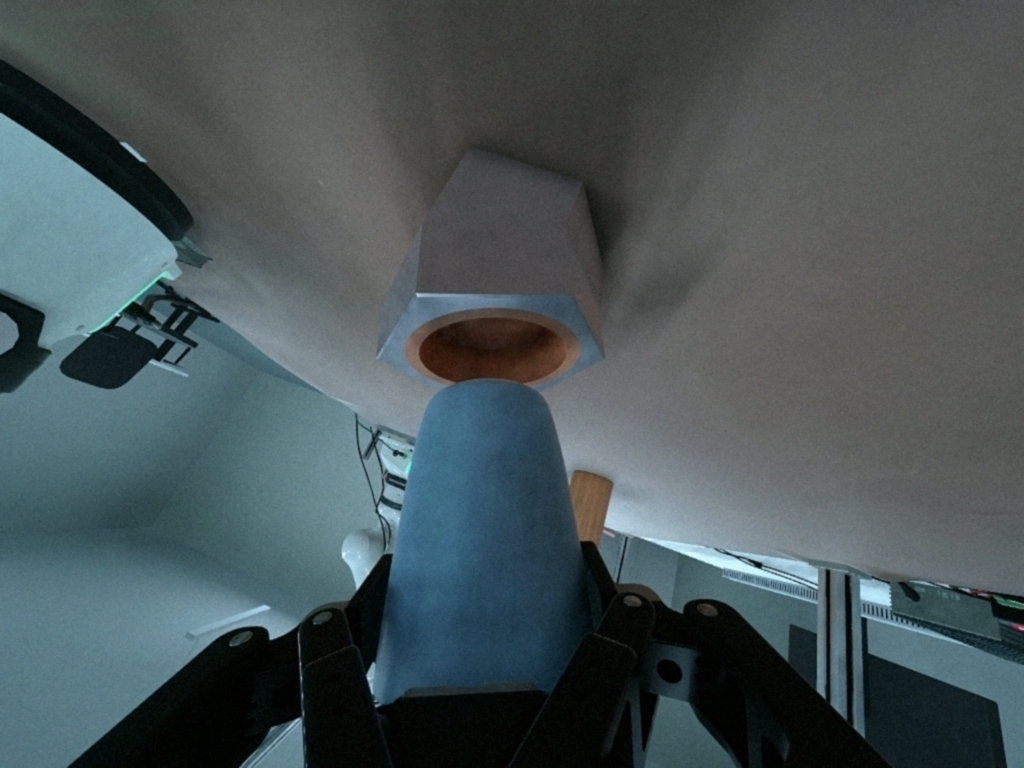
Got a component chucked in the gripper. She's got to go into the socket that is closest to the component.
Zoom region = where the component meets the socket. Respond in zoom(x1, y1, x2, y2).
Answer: zoom(280, 178, 870, 768)
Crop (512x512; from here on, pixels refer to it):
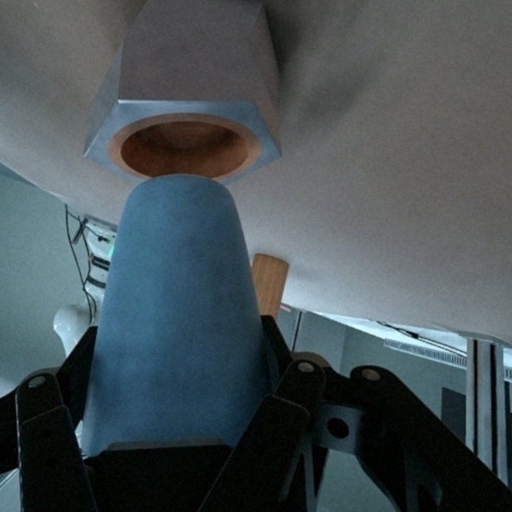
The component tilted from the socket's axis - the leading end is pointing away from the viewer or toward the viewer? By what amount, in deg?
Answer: 0°
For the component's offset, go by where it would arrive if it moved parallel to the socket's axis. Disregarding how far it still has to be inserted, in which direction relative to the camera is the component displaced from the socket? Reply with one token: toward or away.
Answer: away
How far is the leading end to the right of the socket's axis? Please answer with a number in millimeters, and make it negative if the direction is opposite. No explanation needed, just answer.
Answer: -3
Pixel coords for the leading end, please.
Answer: (180, 189)
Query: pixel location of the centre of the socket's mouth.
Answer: (185, 157)
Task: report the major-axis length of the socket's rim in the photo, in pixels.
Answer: 128 px
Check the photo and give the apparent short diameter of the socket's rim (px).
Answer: 60 px
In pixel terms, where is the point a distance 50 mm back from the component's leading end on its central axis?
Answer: (181, 284)
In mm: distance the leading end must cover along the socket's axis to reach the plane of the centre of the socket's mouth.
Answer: 12 mm
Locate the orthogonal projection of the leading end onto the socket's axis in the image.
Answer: (185, 177)
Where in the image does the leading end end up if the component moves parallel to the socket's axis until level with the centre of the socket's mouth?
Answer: (180, 171)
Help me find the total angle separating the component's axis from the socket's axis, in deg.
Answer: 0°
